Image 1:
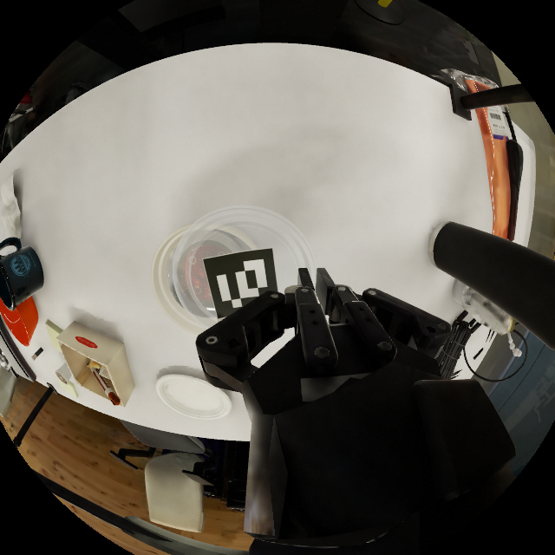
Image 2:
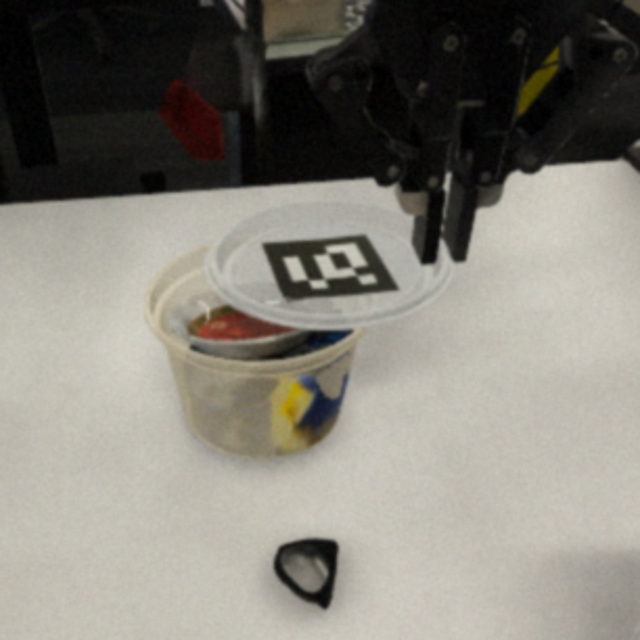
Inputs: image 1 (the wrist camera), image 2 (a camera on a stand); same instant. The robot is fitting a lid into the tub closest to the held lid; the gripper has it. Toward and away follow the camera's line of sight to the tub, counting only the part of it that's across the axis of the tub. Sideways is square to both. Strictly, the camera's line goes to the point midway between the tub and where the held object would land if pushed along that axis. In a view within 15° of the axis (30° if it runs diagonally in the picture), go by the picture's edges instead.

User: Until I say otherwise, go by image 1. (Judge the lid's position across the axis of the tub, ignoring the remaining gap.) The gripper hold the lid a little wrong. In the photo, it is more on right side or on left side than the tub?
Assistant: Right side
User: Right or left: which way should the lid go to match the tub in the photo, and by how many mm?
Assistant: Left, 25 mm
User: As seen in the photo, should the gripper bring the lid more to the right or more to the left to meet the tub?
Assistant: It should bring it more to the left.
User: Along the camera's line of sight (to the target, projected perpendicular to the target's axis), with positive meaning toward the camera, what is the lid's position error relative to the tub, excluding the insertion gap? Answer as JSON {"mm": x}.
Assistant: {"mm": 24}
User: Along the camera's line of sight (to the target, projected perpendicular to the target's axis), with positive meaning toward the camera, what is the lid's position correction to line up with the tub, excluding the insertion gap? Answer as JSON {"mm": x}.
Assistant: {"mm": -24}
